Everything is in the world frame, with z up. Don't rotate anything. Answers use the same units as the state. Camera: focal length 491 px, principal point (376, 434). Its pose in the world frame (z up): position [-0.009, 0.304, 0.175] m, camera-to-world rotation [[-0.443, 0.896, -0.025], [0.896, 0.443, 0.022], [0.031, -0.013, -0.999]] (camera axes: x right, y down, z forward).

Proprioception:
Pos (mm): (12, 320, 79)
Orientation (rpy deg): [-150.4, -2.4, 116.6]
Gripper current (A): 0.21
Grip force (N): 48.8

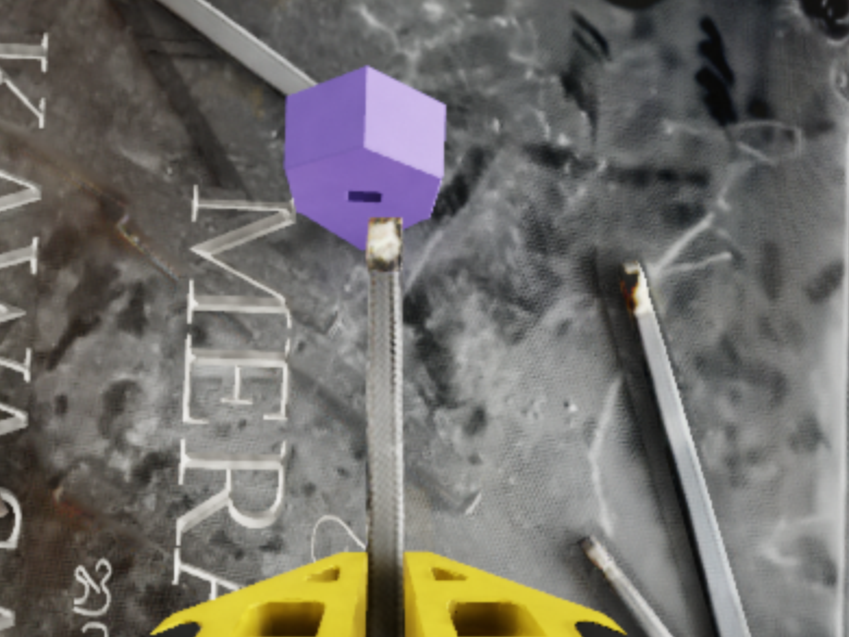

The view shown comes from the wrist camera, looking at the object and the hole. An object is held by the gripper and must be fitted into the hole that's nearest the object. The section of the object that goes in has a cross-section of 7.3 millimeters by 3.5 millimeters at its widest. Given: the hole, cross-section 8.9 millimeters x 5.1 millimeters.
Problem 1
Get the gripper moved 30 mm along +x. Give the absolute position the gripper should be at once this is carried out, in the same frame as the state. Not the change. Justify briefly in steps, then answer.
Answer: Now at (12, 320, 79)
Move by (30, 0, 0)
x: 12 + 30 = 42
y: 320 + 0 = 320
z: 79 + 0 = 79
Final answer: (42, 320, 79)
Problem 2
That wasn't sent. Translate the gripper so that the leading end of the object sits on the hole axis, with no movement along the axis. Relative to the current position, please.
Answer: (2, -4, -23)
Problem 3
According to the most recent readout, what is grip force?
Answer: 48.8 N
